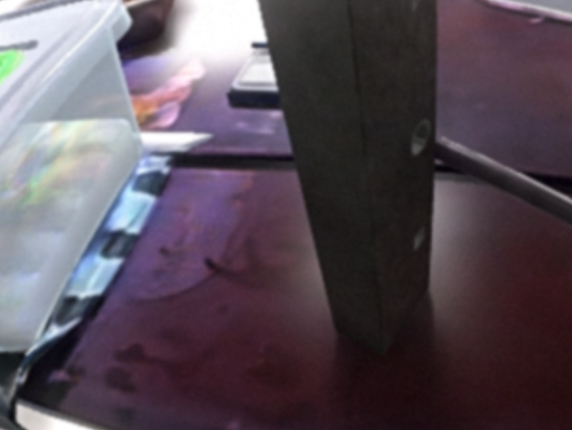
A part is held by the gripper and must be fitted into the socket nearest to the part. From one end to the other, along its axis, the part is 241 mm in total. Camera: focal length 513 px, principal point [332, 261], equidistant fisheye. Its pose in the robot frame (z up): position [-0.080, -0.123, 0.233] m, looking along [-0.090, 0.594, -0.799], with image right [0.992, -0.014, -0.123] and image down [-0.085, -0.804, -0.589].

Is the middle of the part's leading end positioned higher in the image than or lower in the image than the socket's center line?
Lower

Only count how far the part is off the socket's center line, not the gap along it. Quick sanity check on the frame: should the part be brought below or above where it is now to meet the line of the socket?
Above

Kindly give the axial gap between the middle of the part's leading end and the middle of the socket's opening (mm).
6.7

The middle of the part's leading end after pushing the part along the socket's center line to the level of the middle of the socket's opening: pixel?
[420, 141]

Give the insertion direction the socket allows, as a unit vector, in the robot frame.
[-0.82, 0.58, 0.00]

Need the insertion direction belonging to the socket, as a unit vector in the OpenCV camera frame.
[-0.82, -0.40, 0.42]

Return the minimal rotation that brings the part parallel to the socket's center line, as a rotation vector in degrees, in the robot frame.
[-2, -3, 1]

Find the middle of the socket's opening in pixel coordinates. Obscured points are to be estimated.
[420, 137]

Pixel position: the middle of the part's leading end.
[437, 147]

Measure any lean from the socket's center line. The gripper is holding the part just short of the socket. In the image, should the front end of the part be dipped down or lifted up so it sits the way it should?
down

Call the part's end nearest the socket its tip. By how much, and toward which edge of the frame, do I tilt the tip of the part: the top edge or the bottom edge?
4° toward the bottom edge

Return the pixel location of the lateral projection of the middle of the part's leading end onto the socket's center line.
[437, 143]

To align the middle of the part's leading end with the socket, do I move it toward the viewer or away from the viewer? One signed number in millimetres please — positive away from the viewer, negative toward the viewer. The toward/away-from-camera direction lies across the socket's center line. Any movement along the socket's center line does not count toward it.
-1.5

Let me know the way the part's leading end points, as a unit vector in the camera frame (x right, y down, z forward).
[-0.81, -0.45, 0.37]

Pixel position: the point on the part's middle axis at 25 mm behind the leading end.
[501, 176]
